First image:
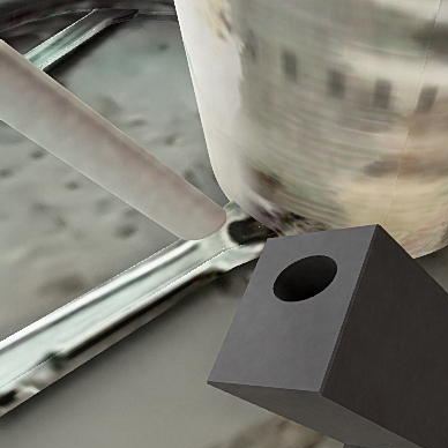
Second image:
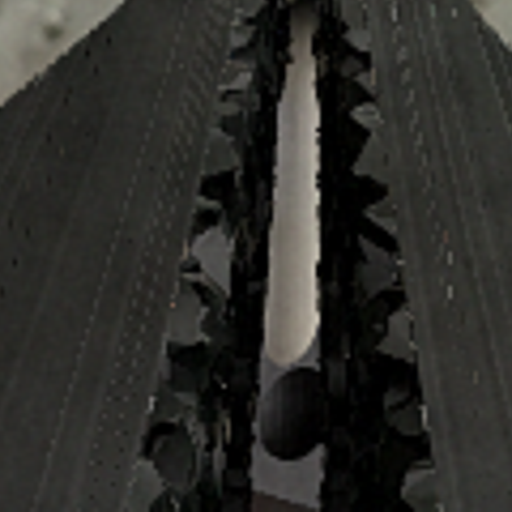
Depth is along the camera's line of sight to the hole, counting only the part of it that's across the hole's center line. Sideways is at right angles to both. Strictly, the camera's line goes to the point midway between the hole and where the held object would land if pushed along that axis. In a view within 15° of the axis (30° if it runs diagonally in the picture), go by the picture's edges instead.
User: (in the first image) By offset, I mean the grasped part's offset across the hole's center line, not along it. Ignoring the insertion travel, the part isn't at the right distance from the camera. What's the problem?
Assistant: It's too far from the camera.
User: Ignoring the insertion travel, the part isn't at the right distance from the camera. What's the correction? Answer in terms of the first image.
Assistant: Bring it closer to the camera.
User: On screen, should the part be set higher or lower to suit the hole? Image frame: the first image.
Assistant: higher
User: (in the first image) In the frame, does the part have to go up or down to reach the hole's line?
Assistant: It has to go up in the frame.
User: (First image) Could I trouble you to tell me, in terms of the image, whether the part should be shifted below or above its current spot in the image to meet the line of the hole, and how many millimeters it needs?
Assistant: Above, 3 mm
